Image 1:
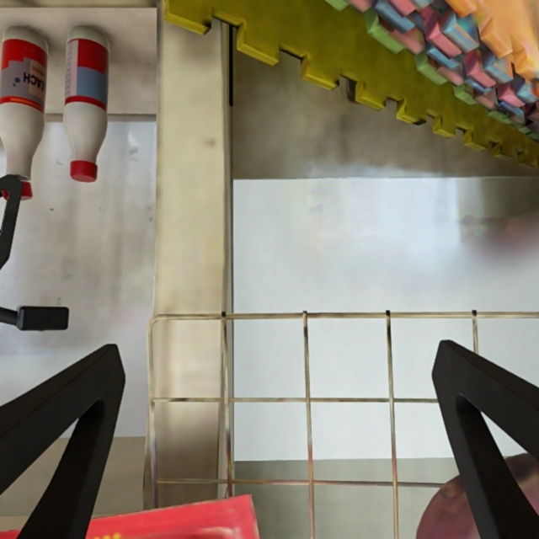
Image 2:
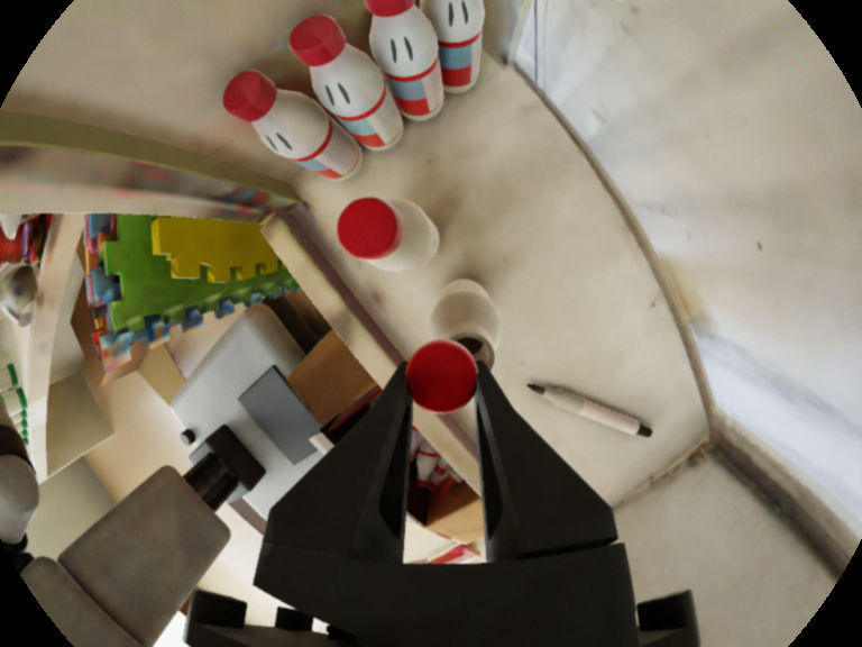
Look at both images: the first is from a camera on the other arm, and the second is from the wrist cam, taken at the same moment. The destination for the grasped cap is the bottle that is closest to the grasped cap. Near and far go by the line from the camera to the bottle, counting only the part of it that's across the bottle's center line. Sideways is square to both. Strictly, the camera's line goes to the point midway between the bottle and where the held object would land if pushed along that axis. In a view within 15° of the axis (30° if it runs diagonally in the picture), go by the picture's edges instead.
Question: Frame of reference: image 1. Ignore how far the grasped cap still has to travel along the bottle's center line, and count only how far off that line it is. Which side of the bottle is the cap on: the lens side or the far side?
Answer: the lens side
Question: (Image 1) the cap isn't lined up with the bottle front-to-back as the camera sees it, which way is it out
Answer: forward, toward the camera
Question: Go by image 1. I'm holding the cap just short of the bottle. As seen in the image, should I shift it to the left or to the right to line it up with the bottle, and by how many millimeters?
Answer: To the right, 1.8 mm
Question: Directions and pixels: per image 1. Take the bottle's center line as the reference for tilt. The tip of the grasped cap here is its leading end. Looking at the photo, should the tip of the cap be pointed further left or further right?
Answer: It should be pointed further right.
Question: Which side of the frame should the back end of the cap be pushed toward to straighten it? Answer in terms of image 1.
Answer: Left
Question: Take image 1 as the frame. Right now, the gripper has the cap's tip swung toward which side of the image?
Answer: Left
